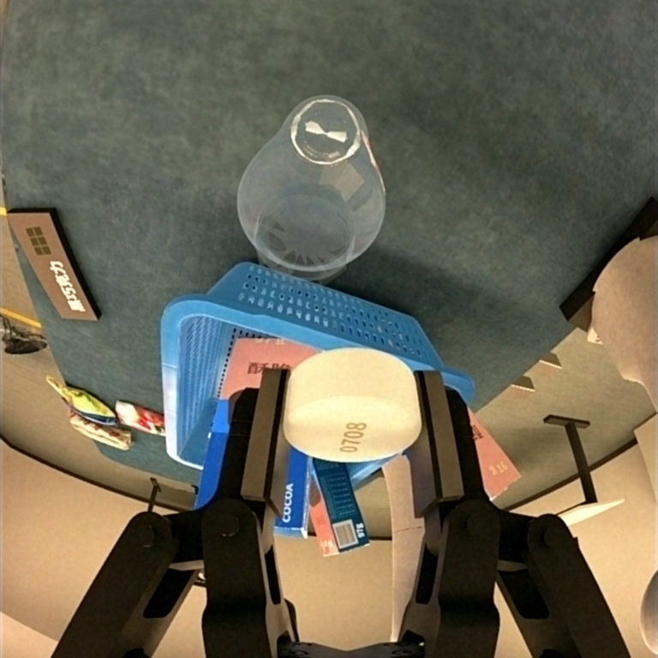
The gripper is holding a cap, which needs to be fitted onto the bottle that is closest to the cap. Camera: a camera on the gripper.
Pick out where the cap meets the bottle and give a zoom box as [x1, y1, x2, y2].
[140, 130, 510, 500]
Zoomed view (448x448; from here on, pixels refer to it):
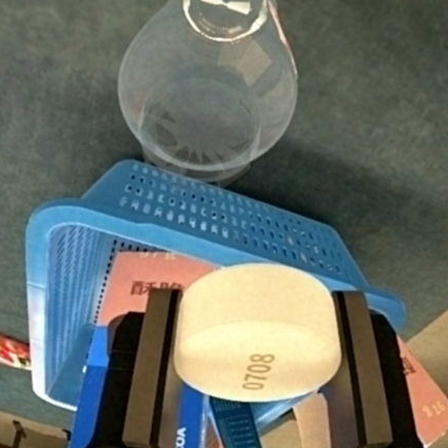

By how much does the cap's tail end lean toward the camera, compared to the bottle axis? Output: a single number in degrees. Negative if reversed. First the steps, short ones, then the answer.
If it were straight, the cap would be seen about 56° from end-on
It's seen about 56° from end-on
Its tail end leans 56 - 56 = 0°
Final answer: 0

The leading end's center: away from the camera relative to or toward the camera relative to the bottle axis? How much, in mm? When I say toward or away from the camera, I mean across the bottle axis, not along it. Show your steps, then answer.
Leading end at (256, 309), bottle at (195, 149)
Gap along the axis ≈ 34.5 mm
Pushed straight on, it lands at (255, 210)
Its miss has a component of 57.1 px away from the camera
Scale that way ≈ 2.86 px/mm
Offset = 57.1 / 2.86 = 20.0 mm
Final answer: Away, 20.0 mm
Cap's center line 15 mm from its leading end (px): (257, 367)
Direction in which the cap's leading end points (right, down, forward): [0.03, -0.72, 0.69]
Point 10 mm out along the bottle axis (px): (191, 172)
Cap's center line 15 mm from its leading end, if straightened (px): (256, 367)
